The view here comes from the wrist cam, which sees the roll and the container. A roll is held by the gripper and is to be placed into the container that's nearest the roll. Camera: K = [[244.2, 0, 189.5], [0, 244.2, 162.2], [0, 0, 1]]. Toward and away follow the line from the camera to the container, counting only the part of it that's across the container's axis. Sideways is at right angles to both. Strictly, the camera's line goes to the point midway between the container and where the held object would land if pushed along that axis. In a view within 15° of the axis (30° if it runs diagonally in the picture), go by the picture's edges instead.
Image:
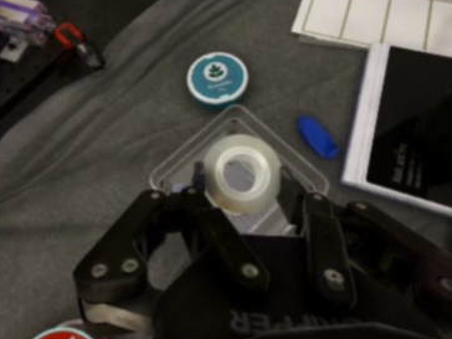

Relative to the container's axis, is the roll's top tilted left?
No
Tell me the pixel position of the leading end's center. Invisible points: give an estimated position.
[237, 177]
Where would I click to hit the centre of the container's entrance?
[235, 181]
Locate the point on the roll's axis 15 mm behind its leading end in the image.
[241, 173]
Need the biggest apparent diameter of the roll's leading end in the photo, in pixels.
74 px
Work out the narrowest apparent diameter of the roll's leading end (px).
71 px
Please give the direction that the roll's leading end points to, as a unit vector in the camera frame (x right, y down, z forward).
[0.01, 0.22, 0.98]
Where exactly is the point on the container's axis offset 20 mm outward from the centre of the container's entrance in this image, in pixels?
[238, 173]
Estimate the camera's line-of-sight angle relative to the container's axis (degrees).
15°
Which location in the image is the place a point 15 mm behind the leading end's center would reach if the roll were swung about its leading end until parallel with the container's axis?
[238, 171]
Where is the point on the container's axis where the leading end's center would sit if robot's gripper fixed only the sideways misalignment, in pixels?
[236, 179]
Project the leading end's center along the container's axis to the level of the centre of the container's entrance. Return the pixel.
[236, 178]
